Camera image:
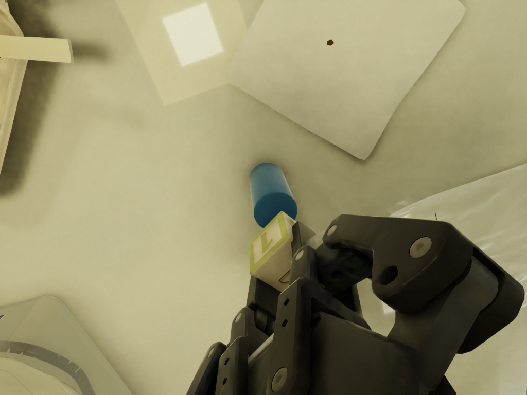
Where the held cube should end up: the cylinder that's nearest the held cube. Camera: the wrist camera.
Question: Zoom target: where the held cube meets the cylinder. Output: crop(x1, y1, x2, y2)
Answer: crop(220, 170, 360, 310)
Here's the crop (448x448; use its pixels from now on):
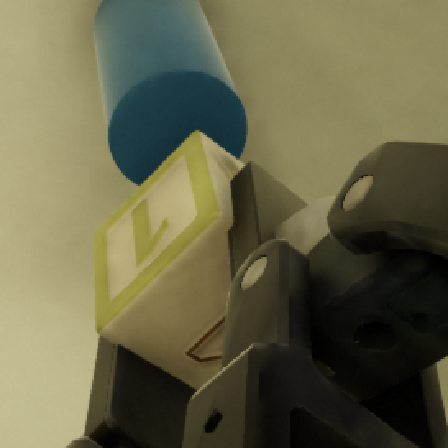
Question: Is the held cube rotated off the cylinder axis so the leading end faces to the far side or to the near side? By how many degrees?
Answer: far side, 1°
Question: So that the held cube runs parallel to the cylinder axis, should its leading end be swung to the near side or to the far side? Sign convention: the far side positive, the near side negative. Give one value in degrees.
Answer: -1
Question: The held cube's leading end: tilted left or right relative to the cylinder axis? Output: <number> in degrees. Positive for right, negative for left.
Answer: +1
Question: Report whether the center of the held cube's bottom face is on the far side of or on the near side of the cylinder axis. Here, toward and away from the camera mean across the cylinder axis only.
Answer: far side
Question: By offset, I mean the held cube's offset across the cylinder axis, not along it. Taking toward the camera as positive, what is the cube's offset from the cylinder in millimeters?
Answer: -8.0 mm
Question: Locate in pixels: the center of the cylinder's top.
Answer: [178, 135]
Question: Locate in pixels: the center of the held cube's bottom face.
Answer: [202, 225]
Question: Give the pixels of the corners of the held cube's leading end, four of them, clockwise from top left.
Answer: [194, 124], [314, 215], [211, 316], [90, 234]
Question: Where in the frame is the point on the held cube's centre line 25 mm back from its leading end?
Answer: [222, 305]
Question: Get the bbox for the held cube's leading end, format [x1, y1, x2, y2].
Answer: [90, 124, 314, 316]
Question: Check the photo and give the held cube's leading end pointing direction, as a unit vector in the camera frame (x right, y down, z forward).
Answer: [-0.07, -0.41, 0.91]
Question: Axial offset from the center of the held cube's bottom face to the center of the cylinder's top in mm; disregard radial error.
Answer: 21.8 mm
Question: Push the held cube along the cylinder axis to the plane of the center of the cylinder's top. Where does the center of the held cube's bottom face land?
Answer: [187, 168]
